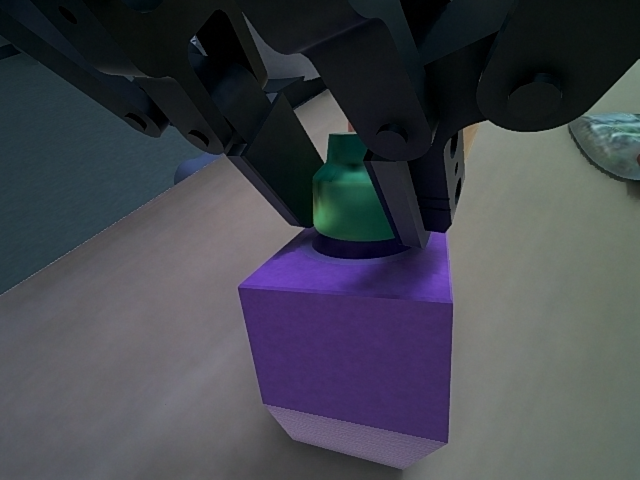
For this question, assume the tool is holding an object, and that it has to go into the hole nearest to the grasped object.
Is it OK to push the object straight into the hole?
No. Tilt the object's back end 3° to the left, pivoting on its leading end. Then push it straight in.
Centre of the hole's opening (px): (363, 238)
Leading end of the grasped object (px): (363, 224)
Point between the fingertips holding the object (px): (357, 199)
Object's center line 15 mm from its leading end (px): (362, 177)
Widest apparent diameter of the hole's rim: 107 px
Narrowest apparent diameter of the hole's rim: 36 px
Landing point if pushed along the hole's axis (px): (363, 238)
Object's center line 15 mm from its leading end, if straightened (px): (359, 177)
